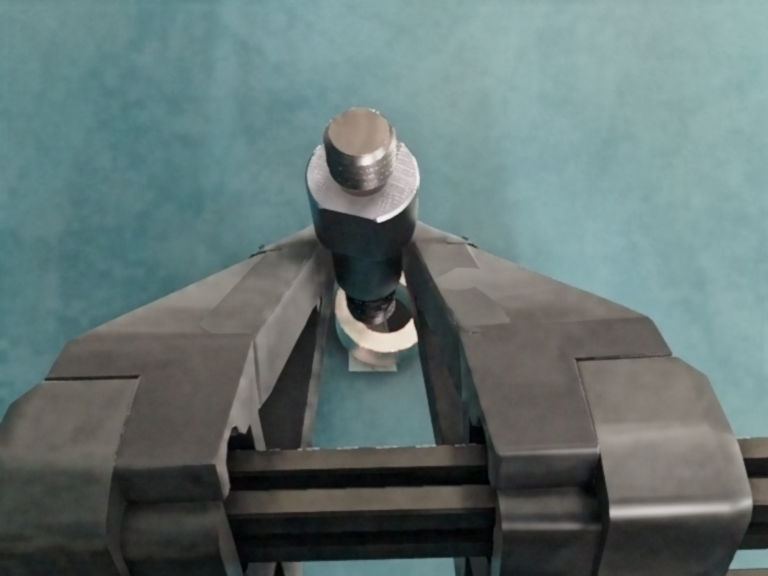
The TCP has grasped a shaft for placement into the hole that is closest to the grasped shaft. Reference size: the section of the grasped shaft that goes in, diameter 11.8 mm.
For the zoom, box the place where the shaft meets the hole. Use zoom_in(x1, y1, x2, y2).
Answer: zoom_in(300, 180, 500, 380)
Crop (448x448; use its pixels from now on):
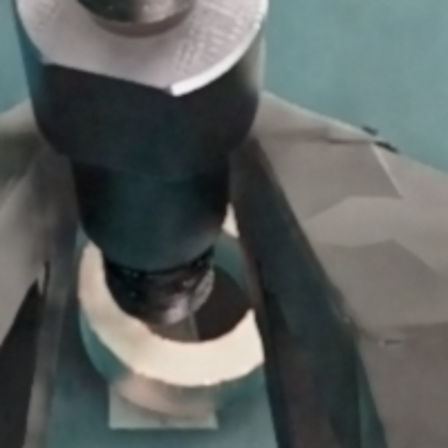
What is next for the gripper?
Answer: Swing the shaft's top 4.1° right, pivoting on its lower end. Move the shaft 3 mm right and 4 mm to the far side. Then guide it straight in.
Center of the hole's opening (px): (189,281)
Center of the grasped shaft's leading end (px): (159,281)
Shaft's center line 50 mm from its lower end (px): (142,24)
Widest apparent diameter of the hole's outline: 135 px
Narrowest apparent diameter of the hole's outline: 122 px
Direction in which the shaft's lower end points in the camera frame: [0.01, 0.44, 0.90]
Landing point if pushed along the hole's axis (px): (156,310)
